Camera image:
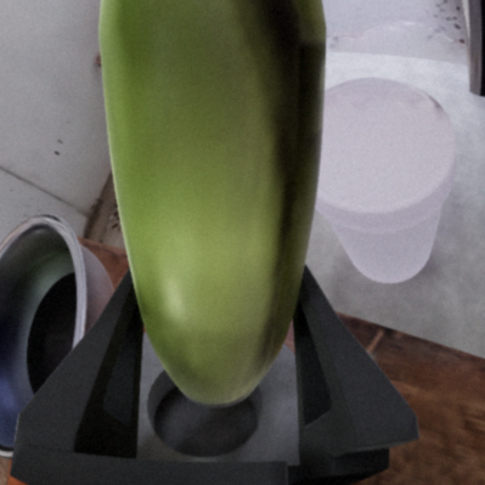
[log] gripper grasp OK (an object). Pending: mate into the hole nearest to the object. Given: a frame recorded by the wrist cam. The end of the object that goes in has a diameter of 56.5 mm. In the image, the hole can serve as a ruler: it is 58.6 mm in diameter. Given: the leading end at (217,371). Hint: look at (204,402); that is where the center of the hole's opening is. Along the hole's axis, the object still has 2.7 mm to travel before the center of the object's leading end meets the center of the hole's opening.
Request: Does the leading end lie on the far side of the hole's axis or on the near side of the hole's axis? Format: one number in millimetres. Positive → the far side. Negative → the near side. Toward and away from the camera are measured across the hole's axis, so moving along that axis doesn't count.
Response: 16.5
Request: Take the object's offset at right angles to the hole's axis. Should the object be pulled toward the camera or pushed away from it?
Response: pulled
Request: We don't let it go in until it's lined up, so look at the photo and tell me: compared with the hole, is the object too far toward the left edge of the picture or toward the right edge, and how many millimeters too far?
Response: Toward the right edge, 6.4 mm
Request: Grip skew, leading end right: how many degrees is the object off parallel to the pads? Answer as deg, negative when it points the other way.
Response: -1
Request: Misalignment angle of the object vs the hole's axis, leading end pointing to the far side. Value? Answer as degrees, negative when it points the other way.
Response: -3
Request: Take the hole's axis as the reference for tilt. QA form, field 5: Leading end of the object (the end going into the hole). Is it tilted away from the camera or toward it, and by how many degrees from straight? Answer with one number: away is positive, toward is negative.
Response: -3°
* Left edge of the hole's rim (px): (147,401)
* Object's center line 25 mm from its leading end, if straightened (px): (217,344)
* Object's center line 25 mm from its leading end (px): (217,341)
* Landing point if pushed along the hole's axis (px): (216,374)
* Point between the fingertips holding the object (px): (217,271)
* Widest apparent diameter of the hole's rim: 116 px
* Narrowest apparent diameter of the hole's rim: 102 px
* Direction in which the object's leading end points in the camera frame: [0.05, 0.73, 0.68]
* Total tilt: 3°
